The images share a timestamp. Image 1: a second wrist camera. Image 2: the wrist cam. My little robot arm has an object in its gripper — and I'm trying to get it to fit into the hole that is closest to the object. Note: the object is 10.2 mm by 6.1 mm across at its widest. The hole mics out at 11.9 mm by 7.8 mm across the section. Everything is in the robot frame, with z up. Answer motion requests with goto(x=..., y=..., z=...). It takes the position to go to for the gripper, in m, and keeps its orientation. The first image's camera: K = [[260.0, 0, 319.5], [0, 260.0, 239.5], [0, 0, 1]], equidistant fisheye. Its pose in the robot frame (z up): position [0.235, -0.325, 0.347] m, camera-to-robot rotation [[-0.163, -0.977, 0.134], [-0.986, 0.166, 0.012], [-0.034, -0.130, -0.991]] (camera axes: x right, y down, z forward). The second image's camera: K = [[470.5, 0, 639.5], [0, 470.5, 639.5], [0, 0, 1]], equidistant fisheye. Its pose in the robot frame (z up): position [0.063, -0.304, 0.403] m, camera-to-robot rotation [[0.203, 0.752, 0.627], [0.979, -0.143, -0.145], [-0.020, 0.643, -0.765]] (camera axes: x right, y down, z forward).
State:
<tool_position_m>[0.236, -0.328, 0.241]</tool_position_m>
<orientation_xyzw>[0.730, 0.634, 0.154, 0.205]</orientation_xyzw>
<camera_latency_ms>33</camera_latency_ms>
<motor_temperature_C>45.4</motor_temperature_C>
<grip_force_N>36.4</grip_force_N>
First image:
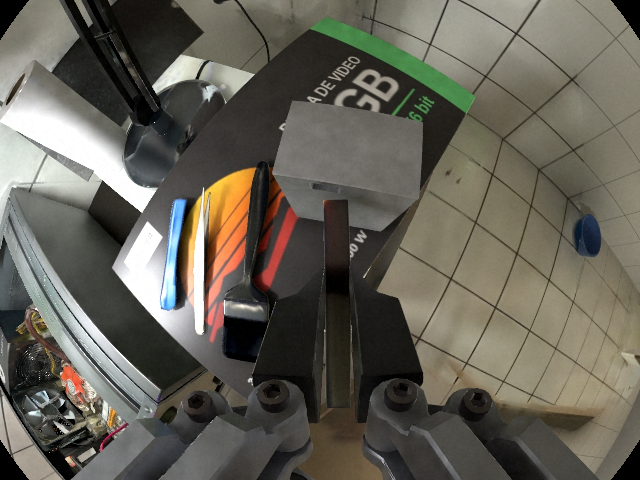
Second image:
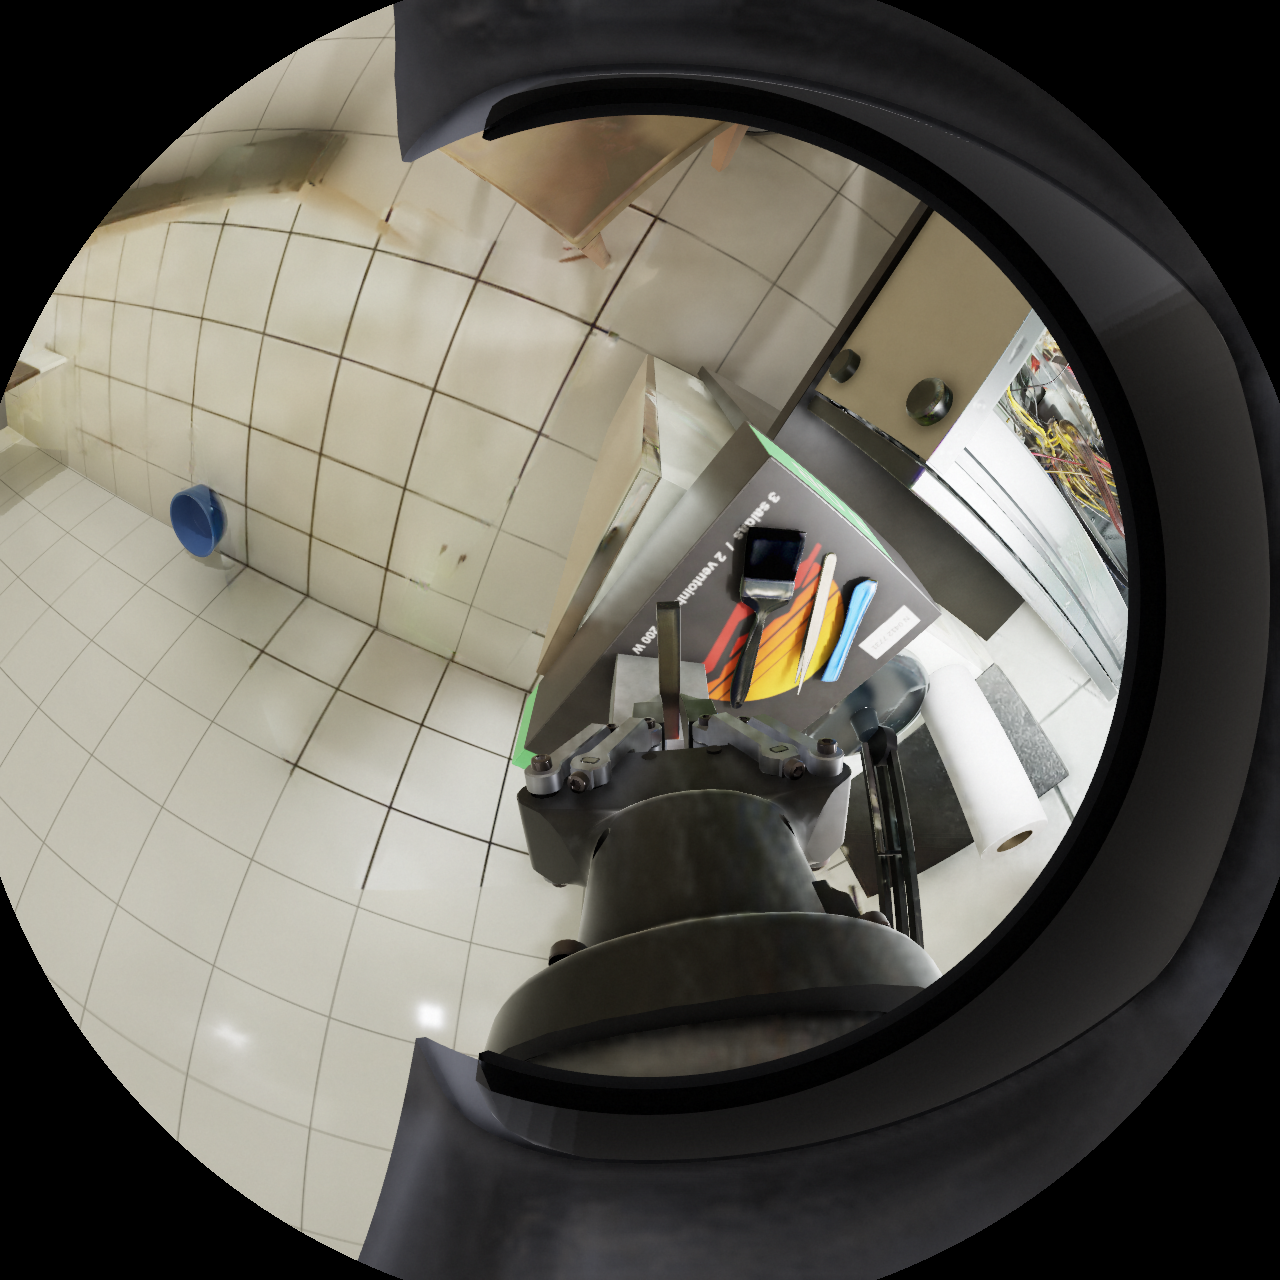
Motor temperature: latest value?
45.4 C
